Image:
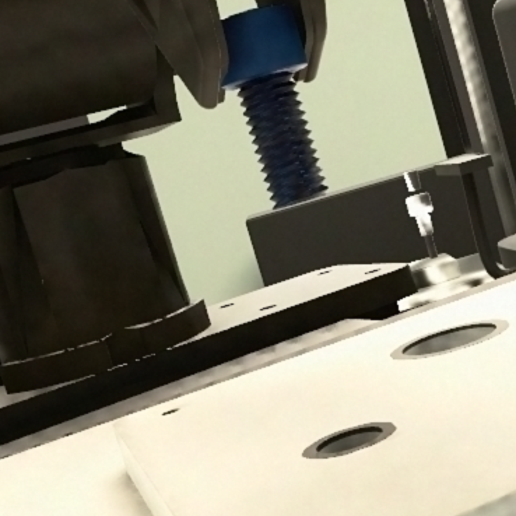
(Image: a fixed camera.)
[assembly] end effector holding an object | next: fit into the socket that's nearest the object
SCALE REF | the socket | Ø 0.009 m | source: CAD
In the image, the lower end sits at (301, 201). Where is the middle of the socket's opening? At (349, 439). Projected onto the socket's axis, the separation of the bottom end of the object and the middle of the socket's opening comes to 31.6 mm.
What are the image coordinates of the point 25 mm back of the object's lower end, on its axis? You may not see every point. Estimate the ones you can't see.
(245, 19)
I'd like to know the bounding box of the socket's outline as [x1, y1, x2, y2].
[316, 426, 382, 453]
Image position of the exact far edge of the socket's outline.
(347, 431)
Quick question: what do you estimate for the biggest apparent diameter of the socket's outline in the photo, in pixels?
69 px
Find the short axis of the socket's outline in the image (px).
18 px
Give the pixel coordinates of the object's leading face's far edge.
(301, 201)
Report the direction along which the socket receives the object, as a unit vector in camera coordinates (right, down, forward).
[0.27, 0.96, 0.13]
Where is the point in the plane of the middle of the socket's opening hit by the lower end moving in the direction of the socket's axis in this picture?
(365, 421)
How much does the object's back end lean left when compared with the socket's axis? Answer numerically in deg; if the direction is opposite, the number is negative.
0.9
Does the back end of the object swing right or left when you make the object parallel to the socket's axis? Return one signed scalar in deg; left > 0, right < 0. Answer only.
-0.9
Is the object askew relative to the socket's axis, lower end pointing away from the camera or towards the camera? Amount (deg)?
Towards, 0.9°
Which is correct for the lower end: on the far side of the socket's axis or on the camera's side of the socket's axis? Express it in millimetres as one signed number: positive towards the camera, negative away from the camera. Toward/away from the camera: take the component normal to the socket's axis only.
-6.8
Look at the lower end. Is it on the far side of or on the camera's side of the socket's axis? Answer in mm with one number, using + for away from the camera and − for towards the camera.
6.8
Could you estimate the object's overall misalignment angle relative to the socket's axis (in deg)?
1.3°
